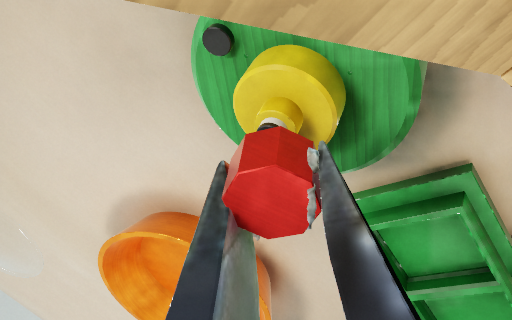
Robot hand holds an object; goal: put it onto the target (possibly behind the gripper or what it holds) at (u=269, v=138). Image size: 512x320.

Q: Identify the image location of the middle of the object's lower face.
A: (276, 162)
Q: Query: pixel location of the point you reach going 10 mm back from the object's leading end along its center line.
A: (273, 190)
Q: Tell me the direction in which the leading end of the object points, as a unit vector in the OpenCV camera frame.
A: [0.11, -0.61, 0.79]
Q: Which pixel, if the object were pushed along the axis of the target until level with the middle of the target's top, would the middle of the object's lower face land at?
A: (291, 133)
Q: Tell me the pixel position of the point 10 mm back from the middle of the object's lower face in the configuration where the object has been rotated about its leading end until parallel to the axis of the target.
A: (263, 191)
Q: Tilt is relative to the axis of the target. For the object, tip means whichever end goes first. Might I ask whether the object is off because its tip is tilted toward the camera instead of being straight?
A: No
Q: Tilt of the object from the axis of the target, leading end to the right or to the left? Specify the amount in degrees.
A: Left, 11 deg
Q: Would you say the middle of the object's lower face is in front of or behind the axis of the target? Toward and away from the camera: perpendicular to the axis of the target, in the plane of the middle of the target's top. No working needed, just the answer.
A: In front
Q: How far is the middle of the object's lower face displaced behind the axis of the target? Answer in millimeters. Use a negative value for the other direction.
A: -5.0
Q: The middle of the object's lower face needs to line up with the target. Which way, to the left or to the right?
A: Left
